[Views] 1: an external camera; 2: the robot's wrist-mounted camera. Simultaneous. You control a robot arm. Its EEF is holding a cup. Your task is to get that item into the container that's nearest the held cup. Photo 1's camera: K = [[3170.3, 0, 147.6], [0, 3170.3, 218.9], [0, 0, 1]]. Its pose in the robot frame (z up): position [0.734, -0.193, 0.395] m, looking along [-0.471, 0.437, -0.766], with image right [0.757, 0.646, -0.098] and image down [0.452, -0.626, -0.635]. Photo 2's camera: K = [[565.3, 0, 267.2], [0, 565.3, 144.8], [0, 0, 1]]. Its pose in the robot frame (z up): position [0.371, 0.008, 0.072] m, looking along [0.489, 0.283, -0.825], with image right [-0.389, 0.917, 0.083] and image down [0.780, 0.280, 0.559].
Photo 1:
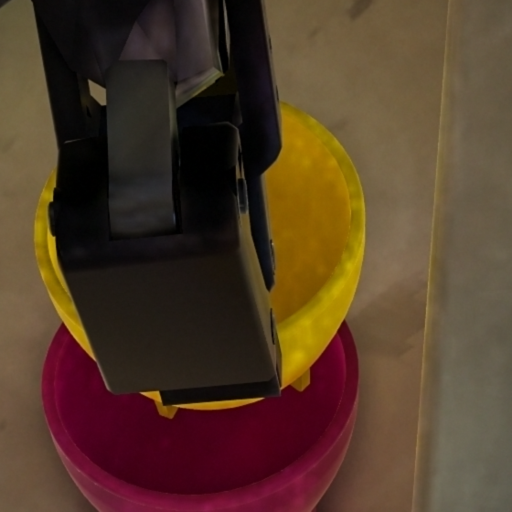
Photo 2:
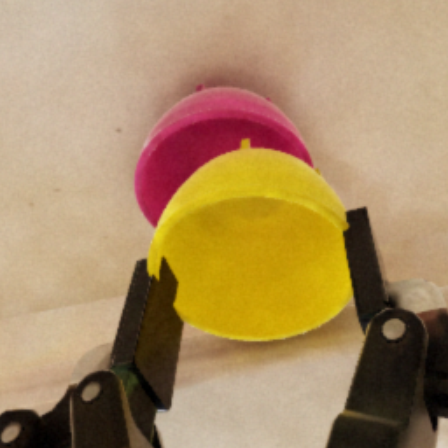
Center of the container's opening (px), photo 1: (198, 372)
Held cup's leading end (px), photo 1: (218, 324)
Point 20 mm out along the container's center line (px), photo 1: (189, 306)
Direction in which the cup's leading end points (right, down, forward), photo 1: [0.12, 0.57, 0.81]
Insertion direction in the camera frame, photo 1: [0.10, 0.63, 0.77]
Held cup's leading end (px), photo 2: (256, 194)
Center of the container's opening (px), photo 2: (225, 189)
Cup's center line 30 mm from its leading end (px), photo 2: (255, 262)
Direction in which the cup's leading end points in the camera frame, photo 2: [0.00, -0.56, 0.83]
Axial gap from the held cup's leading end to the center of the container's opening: 2.4 mm
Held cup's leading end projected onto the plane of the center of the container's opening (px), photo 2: (256, 190)
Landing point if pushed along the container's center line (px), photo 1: (219, 331)

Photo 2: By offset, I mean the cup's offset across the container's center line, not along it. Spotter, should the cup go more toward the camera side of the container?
Yes

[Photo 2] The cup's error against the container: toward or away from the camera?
Away

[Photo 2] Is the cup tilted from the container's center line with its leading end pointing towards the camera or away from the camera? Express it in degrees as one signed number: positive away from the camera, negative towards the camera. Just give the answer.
0.3

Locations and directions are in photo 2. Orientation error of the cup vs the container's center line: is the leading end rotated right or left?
Right

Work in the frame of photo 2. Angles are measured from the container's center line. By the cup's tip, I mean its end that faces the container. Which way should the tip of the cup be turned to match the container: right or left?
Left

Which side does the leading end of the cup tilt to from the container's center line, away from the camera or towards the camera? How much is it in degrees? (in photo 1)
Away, 4.1°
